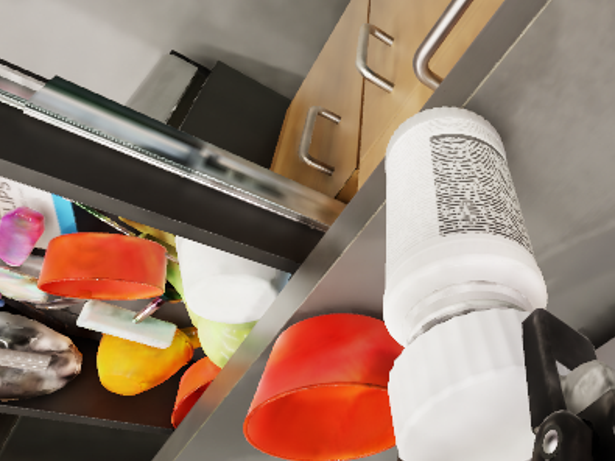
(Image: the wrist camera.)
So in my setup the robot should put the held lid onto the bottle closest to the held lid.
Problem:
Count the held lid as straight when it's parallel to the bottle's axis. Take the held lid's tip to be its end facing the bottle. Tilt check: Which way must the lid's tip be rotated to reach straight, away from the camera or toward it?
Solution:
The tip must be rotated 5° toward the camera.
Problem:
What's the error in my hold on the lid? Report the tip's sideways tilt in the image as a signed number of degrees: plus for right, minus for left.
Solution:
-6°
